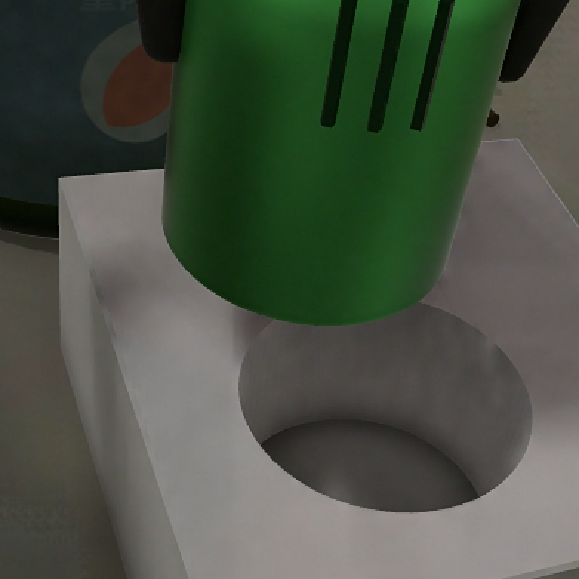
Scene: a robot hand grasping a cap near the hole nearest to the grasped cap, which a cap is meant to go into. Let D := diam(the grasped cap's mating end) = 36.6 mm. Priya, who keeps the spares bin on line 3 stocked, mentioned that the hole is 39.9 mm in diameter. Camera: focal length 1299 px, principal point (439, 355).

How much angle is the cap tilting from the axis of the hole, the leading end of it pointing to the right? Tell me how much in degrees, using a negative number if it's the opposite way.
-1
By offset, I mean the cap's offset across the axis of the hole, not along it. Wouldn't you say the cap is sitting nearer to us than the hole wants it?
No
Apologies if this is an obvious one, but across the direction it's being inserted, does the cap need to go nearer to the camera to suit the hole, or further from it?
nearer
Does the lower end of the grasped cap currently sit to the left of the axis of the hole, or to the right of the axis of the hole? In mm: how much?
Left, 15 mm
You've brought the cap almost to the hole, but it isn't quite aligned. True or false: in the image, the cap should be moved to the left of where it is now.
False
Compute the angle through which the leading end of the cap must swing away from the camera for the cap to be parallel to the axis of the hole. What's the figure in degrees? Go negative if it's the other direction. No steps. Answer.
0
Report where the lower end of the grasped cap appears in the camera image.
(307, 227)
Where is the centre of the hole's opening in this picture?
(388, 394)
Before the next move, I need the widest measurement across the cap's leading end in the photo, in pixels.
289 px
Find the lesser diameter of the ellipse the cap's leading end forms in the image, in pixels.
183 px
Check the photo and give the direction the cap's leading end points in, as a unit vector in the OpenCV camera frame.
[-0.20, 0.70, 0.69]
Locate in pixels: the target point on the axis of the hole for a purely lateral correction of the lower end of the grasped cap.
(413, 288)
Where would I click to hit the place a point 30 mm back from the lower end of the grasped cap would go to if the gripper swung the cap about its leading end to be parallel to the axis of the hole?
(340, 21)
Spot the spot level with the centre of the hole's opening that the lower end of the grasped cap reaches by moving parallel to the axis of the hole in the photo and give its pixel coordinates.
(290, 336)
